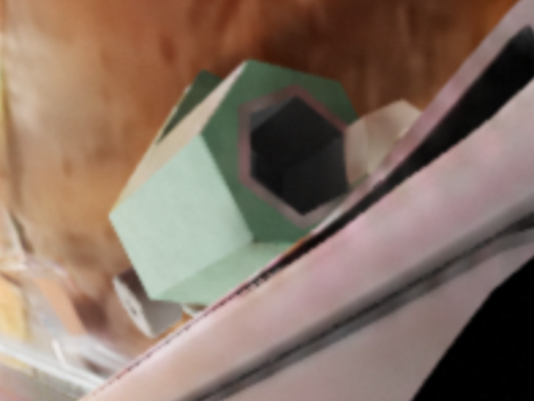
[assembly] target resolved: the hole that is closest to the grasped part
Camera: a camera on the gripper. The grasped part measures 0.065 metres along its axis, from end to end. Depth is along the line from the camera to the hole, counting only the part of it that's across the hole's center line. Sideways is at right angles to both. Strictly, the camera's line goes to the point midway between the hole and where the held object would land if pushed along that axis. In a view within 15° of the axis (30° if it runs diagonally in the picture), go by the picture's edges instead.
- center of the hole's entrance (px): [299, 154]
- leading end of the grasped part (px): [385, 165]
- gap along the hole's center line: 2.0 mm
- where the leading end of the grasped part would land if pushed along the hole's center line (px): [377, 170]
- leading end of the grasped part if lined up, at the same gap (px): [306, 149]
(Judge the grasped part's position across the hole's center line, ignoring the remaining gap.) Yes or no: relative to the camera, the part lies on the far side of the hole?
Yes
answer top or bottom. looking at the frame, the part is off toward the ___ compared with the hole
bottom
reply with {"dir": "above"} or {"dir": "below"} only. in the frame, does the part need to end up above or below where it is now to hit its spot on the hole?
{"dir": "above"}
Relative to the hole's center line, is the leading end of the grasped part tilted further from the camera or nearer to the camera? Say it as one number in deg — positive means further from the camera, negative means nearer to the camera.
0
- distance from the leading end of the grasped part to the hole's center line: 13.6 mm
